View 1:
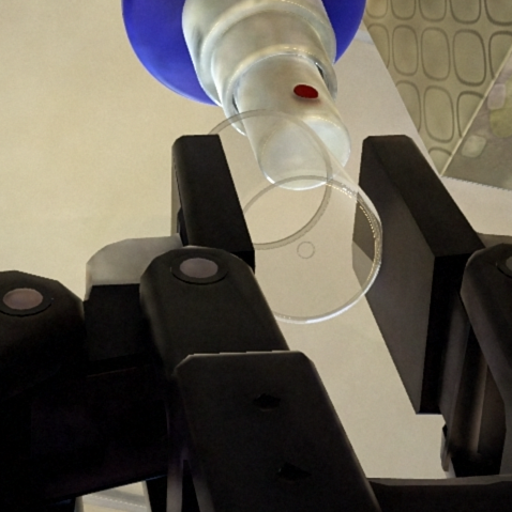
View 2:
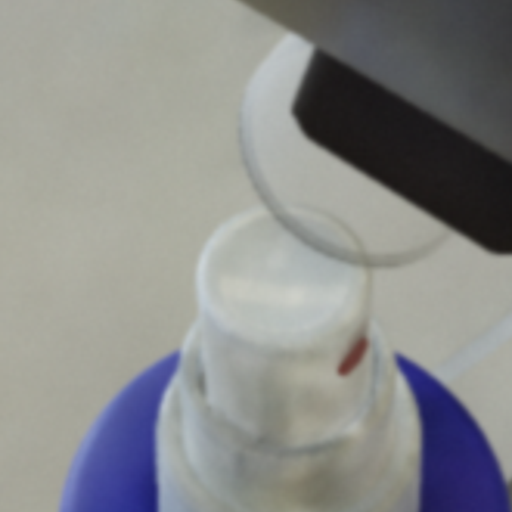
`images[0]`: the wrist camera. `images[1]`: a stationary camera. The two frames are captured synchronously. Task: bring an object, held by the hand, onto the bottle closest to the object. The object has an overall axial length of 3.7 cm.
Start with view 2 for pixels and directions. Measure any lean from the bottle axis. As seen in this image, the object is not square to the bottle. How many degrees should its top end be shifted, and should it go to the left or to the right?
21 degrees, to the left
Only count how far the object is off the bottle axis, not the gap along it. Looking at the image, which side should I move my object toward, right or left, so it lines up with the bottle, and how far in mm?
Left, 6 mm
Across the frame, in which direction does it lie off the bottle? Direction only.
right
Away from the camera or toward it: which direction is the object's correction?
Toward the camera.
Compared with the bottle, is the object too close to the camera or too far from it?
Too far
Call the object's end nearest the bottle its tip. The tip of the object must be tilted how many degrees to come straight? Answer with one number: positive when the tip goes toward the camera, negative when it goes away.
+8°
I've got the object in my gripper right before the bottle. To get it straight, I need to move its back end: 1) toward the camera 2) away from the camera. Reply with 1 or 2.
2
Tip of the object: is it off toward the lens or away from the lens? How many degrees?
Away from the lens, 8°
